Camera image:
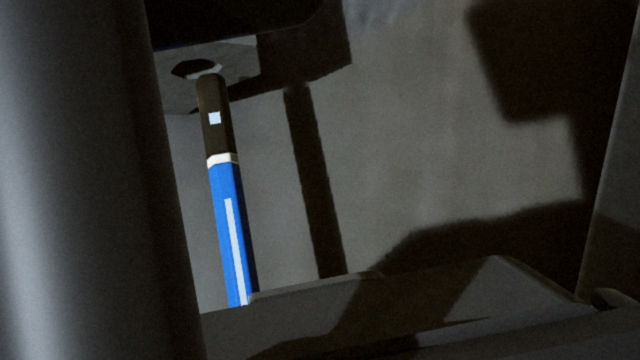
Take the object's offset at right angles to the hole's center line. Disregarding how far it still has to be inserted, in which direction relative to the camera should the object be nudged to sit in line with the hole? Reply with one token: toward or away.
away
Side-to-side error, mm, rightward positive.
3.1 mm
